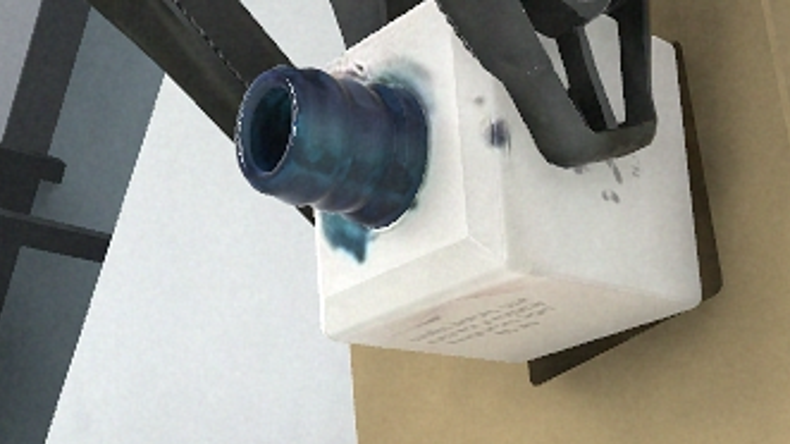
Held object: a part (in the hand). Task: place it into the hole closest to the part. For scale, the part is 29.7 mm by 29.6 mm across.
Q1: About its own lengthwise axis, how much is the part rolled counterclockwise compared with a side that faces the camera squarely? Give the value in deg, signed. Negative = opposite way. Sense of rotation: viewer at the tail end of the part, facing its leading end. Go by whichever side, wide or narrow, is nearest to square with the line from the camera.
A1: 27
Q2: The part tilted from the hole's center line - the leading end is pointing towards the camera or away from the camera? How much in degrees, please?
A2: 4° away
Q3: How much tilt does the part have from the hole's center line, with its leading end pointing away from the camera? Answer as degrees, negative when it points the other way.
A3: 4
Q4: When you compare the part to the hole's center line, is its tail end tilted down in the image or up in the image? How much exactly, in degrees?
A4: 3° down
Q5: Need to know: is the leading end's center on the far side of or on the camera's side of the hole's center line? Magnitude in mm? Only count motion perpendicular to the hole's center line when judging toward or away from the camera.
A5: 0 mm
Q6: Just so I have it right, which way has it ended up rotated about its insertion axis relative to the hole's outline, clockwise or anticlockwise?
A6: Clockwise
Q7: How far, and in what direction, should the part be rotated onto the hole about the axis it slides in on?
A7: 8 degrees counterclockwise
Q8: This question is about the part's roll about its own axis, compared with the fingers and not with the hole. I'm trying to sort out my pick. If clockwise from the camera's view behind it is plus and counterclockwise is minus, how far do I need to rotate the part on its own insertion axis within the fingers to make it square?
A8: -6°
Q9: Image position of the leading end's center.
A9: (594, 212)
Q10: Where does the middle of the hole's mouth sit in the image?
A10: (602, 219)
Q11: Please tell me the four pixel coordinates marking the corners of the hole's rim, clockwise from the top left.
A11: (502, 160), (679, 36), (724, 290), (531, 389)
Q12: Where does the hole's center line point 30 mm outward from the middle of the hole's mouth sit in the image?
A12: (378, 144)
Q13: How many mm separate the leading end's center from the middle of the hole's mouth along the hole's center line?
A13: 2 mm
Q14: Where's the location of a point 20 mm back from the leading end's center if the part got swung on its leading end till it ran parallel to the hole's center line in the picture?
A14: (451, 163)
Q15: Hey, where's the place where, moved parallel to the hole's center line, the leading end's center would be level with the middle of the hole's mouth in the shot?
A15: (605, 215)
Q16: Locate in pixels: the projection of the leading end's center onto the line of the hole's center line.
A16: (592, 215)
